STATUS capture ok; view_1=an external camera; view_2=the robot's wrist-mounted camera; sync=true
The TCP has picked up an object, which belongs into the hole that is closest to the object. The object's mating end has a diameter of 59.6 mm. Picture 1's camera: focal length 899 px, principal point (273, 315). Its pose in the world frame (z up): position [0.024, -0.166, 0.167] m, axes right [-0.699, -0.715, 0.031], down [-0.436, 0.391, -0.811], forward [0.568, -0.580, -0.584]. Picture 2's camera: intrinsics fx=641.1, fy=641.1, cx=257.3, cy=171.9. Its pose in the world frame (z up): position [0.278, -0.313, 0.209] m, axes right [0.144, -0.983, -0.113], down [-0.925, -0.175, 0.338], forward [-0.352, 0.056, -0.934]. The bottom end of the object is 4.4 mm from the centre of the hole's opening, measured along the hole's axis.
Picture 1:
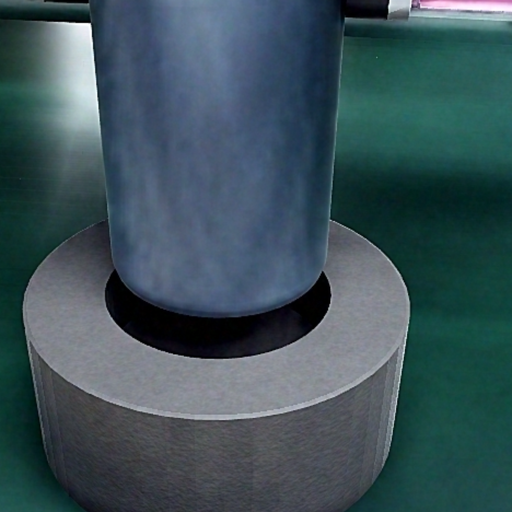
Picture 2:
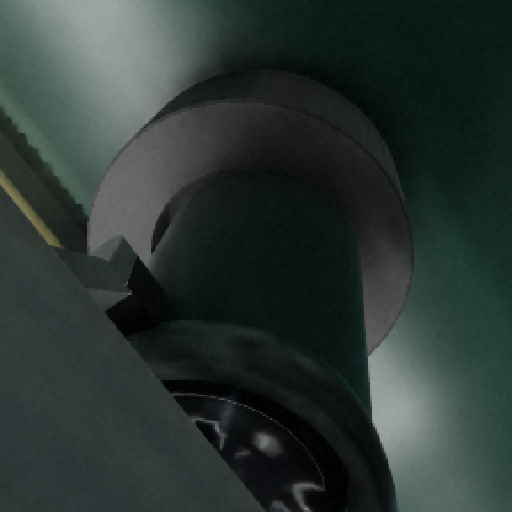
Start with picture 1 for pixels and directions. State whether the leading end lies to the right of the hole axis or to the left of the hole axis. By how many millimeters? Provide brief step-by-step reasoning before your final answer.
Leading end at (220, 260), hole at (218, 288)
Gap along the axis ≈ 4.4 mm
Pushed straight in, it lands at (220, 273)
Its miss has a component of 1.6 px to the right
Scale that way ≈ 3.56 px/mm
Offset = 1.6 / 3.56 = 0.4 mm
Answer: 0.4 mm right

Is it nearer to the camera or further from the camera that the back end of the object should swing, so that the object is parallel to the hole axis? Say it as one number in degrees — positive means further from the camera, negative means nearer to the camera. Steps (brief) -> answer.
Leading end at (220, 260)
50 mm back along its center line: (219, 91)
If it were straight, that would be at (219, 91)
The difference has a component of 0.3 px nearer to the camera
At about 1.54 px/mm, that's 0.3 / 1.54 = 0.2 mm
Its back end leans asin(0.2 / 50) = 0° that way
Answer: 0

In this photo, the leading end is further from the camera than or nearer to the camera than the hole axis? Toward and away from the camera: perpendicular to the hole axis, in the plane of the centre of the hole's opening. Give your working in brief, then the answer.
Picture 1: leading end at (220, 260), hole at (218, 288)
Picture 2: leading end at (263, 254), hole at (246, 260)
Let g be the gap along the axis, d the offset away from picture 1's camera, and s the offset to the right in picture 1
s ≈ 0.5 mm
In picture 1 it looks 7.9 mm out along the axis: 0.83 g + 0.56 d = 7.9
In picture 2 it looks -3.1 mm out along the axis: 0.48 g - 0.71 d + 0.51 s = -3.1
Solving: g = 4.3 mm, d = 7.7 mm
Answer: Further
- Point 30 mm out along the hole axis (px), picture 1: (218, 192)
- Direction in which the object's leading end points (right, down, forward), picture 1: [-0.03, 0.81, 0.59]
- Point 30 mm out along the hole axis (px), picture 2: (232, 310)
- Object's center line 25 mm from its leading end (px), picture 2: (253, 296)
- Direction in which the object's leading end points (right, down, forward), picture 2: [0.12, -0.34, 0.93]
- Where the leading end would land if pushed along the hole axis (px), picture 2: (264, 248)
